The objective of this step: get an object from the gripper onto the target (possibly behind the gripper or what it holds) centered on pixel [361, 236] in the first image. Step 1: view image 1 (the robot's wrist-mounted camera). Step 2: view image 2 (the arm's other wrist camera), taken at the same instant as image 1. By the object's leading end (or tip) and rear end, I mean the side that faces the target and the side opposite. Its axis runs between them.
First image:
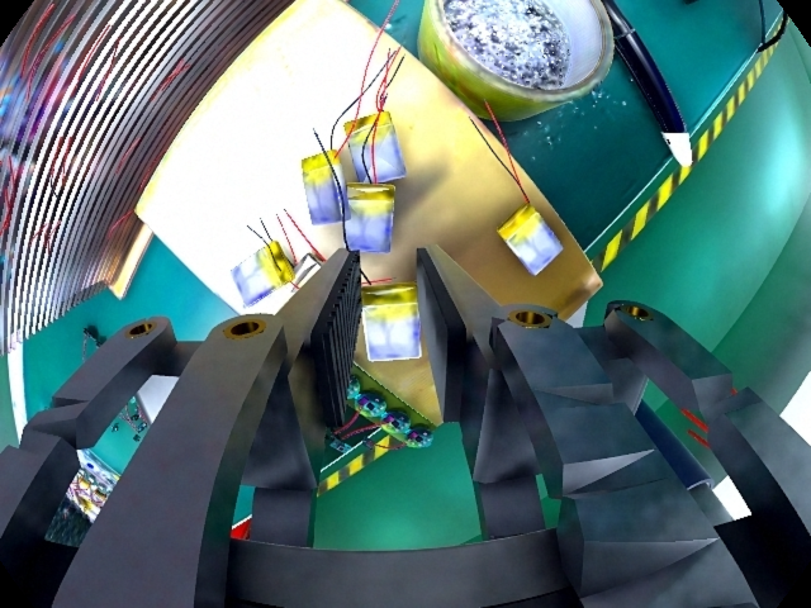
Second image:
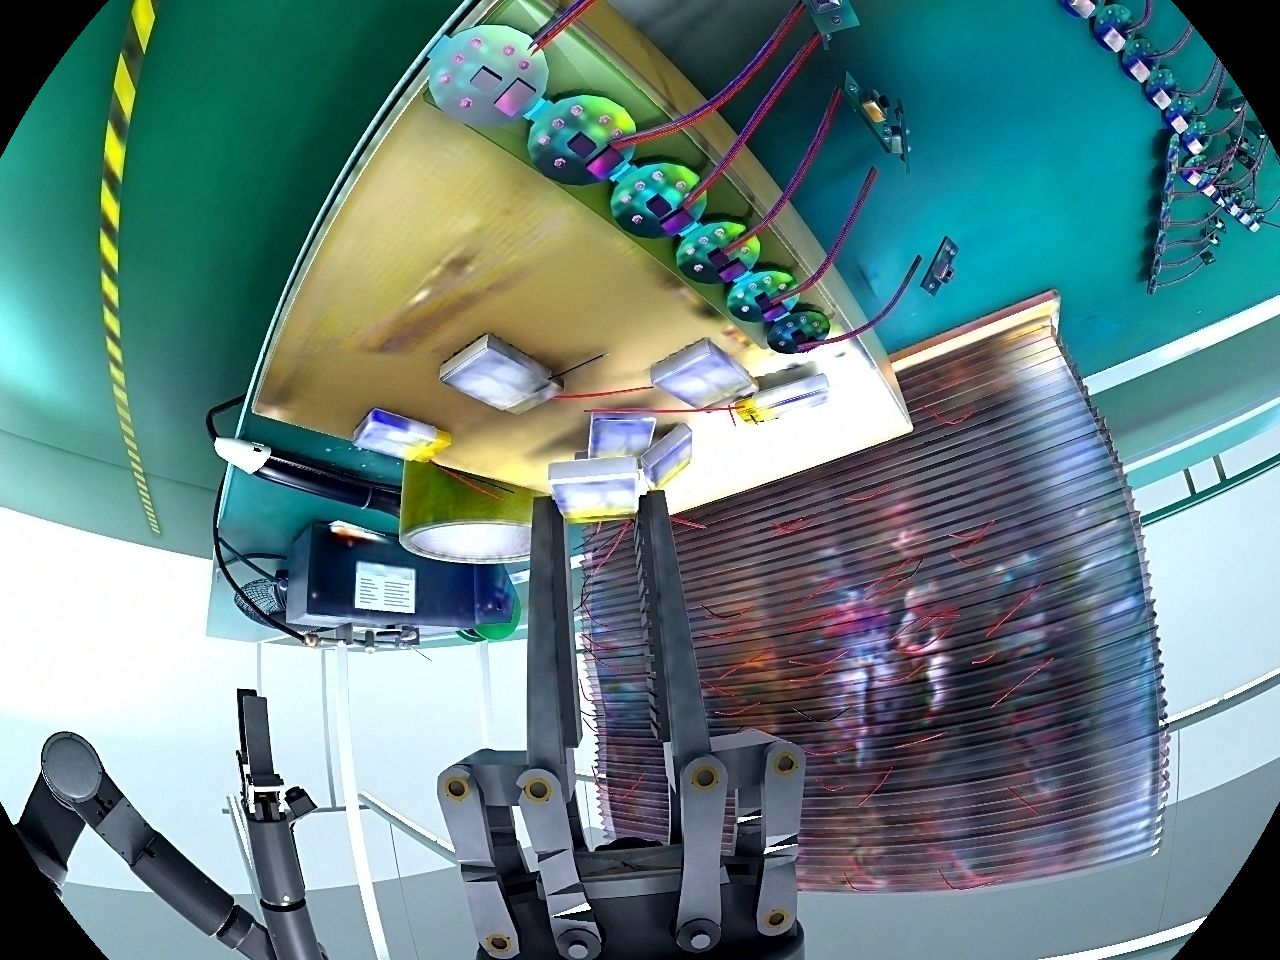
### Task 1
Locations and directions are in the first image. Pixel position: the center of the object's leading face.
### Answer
[354, 254]
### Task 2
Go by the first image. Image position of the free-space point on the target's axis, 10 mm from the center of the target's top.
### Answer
[359, 240]
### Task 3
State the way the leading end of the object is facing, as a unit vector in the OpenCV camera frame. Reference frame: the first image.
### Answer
[-0.05, -0.42, 0.91]
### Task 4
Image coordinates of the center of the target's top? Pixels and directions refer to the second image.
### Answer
[630, 413]
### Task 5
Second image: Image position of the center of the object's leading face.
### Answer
[639, 512]
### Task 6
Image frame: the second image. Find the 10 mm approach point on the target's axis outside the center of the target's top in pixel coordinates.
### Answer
[633, 441]
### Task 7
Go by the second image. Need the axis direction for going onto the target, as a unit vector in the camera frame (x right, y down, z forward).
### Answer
[-0.10, -0.93, 0.36]
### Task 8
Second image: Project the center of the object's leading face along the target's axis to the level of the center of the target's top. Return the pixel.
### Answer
[629, 412]
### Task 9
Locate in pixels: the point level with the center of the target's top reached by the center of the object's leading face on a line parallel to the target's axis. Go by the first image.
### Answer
[362, 237]
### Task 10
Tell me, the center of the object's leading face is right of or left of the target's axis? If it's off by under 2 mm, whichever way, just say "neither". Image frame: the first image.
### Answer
neither
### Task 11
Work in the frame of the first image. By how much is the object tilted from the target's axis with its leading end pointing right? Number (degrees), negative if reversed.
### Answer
-0.6
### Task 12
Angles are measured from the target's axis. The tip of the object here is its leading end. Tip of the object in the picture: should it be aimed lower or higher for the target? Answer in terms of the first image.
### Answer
lower
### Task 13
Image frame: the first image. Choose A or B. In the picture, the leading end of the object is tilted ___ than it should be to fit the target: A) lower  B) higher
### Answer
B
